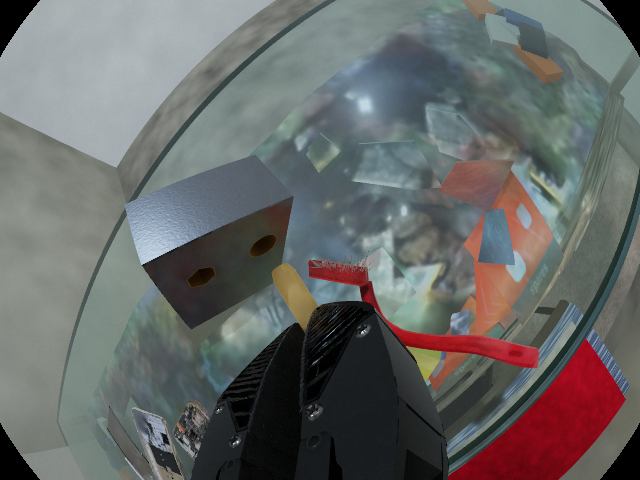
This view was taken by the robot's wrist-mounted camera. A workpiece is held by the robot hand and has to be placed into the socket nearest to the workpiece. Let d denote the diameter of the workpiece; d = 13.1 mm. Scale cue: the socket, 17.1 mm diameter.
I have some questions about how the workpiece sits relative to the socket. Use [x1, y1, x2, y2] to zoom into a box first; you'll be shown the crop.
[240, 210, 350, 320]
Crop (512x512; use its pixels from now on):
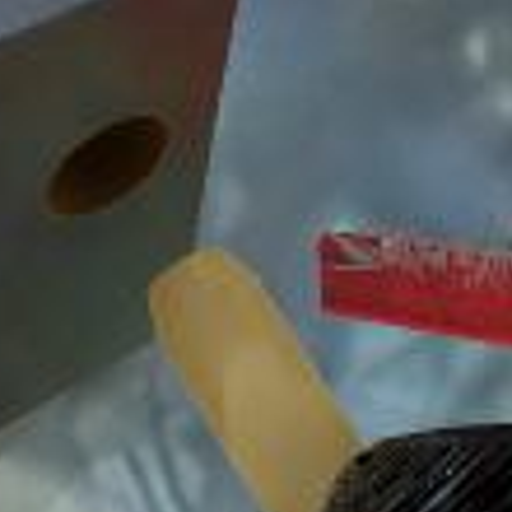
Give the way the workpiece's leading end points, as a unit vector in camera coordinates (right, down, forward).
[-0.54, -0.78, 0.32]
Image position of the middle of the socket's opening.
(109, 167)
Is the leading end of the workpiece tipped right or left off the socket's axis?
right
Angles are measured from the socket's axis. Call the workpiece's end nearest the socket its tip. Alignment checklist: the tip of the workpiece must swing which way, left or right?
left
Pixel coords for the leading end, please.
(186, 272)
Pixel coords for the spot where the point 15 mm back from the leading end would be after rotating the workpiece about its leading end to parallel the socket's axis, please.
(264, 374)
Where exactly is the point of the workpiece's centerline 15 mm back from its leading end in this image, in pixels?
(254, 383)
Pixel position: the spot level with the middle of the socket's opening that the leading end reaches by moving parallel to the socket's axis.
(107, 167)
